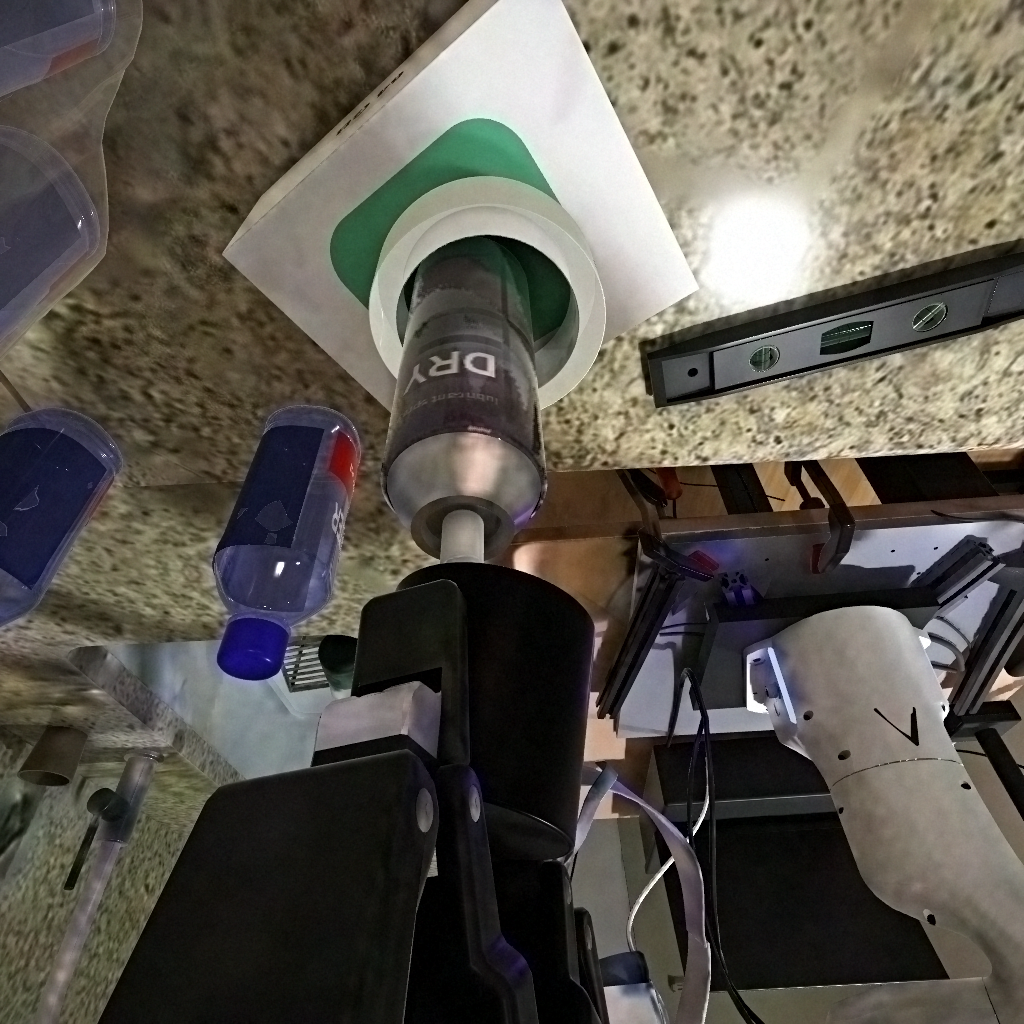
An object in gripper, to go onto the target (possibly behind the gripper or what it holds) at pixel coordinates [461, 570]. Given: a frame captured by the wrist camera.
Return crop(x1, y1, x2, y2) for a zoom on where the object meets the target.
crop(350, 460, 710, 820)
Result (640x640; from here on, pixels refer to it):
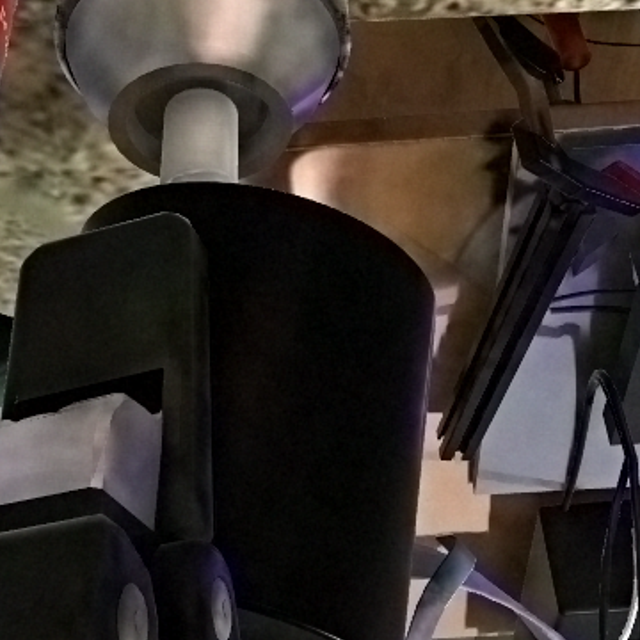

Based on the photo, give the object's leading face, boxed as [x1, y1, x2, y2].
[78, 179, 436, 375]

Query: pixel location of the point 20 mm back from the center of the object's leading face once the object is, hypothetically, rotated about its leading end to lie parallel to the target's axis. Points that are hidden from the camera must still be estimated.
(255, 422)

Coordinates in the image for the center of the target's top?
(198, 196)

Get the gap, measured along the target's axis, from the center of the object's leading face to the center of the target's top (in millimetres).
17.5 mm

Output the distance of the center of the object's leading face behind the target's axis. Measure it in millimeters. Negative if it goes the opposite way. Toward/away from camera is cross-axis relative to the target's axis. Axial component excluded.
-1.8

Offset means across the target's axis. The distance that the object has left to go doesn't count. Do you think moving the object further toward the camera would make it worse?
Yes

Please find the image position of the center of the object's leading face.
(254, 288)

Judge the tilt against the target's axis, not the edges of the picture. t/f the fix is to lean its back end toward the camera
true

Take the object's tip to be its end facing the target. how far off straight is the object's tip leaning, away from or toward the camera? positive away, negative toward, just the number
-3°

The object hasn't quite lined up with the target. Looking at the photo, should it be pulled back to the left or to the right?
It should be pulled back to the left.

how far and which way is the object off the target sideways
8.4 mm right

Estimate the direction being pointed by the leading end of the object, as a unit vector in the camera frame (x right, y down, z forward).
[0.18, -0.75, 0.64]

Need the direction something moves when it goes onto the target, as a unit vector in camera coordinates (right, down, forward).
[-0.03, -0.73, 0.68]

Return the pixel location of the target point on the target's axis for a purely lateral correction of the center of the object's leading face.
(194, 295)

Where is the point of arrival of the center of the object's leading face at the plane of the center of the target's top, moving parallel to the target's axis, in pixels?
(253, 190)

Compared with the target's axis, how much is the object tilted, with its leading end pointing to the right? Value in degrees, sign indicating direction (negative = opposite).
12

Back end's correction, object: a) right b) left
a
